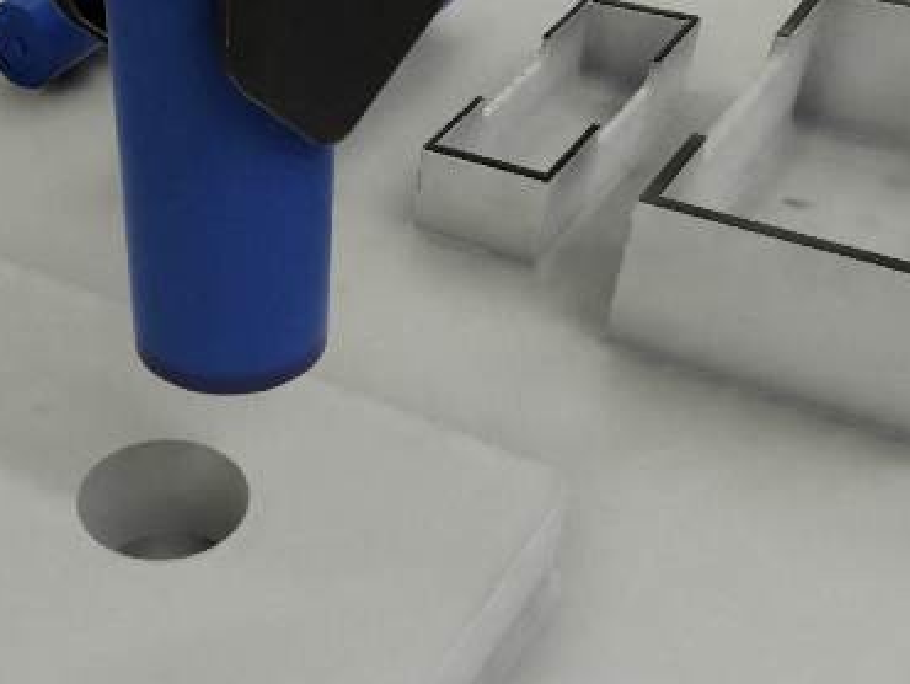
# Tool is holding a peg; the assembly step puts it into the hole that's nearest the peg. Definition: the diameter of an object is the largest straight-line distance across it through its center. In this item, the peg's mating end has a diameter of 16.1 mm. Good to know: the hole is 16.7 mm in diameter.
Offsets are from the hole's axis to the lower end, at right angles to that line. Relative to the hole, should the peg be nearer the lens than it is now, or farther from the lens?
Farther
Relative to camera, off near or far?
Near
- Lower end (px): [230, 339]
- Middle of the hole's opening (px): [162, 496]
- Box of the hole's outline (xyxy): [78, 440, 248, 557]
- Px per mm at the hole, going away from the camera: 7.1
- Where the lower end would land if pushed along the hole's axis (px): [235, 524]
